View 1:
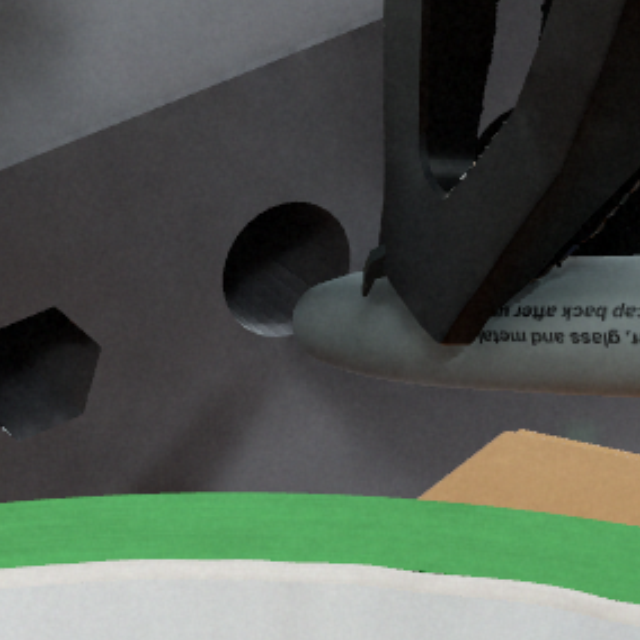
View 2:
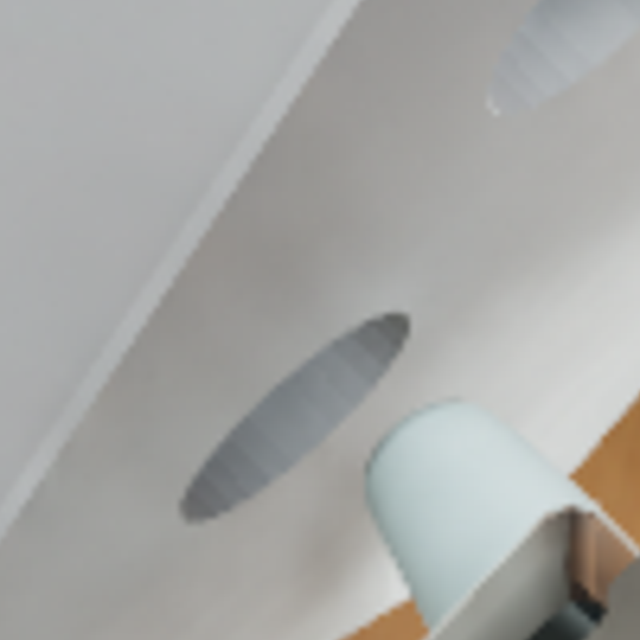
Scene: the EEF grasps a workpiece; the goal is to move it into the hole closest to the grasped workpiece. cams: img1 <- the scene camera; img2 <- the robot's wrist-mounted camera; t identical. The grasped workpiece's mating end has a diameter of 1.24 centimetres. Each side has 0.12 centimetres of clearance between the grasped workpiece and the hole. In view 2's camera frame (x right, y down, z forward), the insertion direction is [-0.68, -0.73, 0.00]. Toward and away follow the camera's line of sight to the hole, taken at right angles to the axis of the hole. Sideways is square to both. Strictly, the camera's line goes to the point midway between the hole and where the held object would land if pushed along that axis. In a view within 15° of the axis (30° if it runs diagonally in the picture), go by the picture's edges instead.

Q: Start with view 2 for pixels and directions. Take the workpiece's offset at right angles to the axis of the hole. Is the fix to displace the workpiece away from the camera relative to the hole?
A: No
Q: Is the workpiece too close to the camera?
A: No.
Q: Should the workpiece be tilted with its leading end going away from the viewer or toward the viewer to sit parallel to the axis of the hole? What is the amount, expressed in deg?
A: toward, 19°
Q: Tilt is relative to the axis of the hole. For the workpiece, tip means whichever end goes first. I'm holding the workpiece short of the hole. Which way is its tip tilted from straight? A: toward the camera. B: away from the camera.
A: B
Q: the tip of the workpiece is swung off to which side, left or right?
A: right
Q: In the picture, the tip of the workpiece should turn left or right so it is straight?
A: left
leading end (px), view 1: [318, 322]
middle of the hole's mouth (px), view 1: [286, 269]
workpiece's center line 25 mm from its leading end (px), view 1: [444, 323]
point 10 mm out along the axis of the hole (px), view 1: [331, 301]
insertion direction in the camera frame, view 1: [-0.41, -0.34, 0.84]
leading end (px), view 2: [416, 440]
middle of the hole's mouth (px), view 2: [297, 418]
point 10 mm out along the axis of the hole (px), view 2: [436, 567]
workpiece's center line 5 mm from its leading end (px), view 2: [469, 511]
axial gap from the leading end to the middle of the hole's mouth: 4.0 mm
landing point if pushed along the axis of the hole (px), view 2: [361, 382]
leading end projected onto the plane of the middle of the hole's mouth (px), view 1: [300, 309]
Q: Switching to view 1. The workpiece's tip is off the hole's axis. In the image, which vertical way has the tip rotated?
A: Down
